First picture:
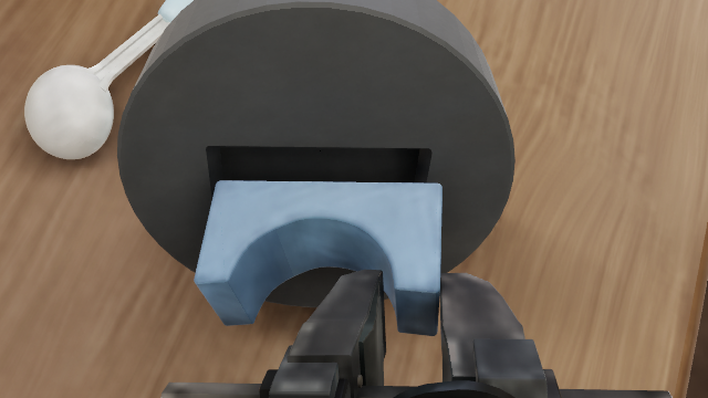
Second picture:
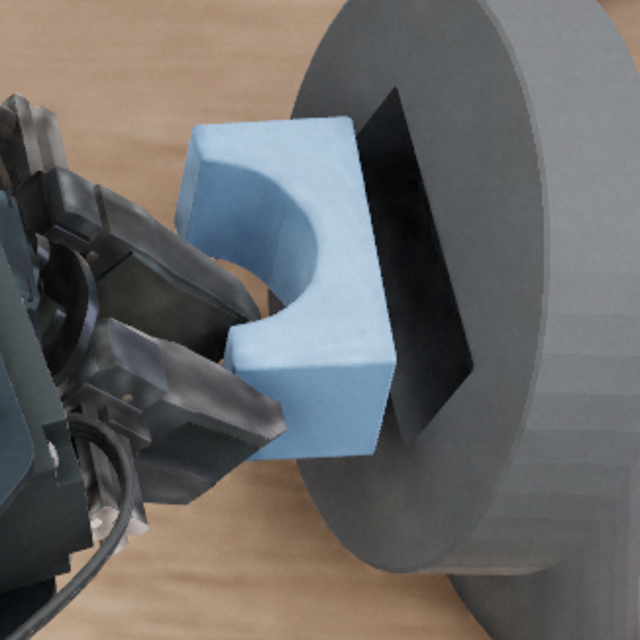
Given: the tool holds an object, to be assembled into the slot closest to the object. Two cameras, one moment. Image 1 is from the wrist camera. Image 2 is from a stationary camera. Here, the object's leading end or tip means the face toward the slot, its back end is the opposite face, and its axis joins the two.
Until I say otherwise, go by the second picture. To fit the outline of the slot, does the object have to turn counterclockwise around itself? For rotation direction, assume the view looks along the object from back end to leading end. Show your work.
Across its leading end, its midline runs from (340, 160) to (387, 411)
Matched to the slot, that would run from (344, 145) to (383, 426)
So it's rolled about 8° counterclockwise
So: No

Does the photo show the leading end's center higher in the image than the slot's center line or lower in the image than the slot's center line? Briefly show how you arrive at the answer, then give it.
Leading end at (363, 284), slot at (400, 267)
Gap along the axis ≈ 9.1 mm
Pushed straight in, it lands at (406, 285)
Its miss has a component of 18.5 px toward the bottom of the picture
Scale that way ≈ 5.28 px/mm
Offset = 18.5 / 5.28 = 3.5 mm
So: Lower

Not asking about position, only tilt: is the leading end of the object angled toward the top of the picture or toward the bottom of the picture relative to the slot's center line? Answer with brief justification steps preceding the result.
Leading end at (363, 284)
20 mm back along its center line: (259, 285)
If it were straight, that would be at (268, 281)
The difference has a component of 4.5 px toward the bottom of the picture
At about 5.33 px/mm, that's 4.5 / 5.33 = 0.8 mm
Its back end leans asin(0.8 / 20) = 2° that way, so its leading end points toward the top of the picture
So: Up

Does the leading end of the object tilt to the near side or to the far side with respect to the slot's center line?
Near side

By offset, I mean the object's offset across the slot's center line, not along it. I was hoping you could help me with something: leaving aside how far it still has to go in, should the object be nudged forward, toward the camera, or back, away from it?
back

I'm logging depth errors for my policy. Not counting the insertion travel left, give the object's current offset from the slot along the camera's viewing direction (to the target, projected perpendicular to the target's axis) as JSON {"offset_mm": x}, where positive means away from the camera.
{"offset_mm": -2.4}
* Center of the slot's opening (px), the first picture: (318, 189)
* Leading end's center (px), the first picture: (332, 209)
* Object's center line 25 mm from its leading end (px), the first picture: (319, 289)
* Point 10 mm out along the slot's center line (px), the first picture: (317, 212)
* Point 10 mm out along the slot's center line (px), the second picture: (353, 265)
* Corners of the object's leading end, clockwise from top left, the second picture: (351, 109), (398, 360), (376, 462), (330, 211)
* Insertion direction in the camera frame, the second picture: [0.88, 0.03, 0.48]
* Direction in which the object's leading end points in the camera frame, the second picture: [0.97, -0.01, 0.22]
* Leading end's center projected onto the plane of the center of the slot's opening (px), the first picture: (332, 189)
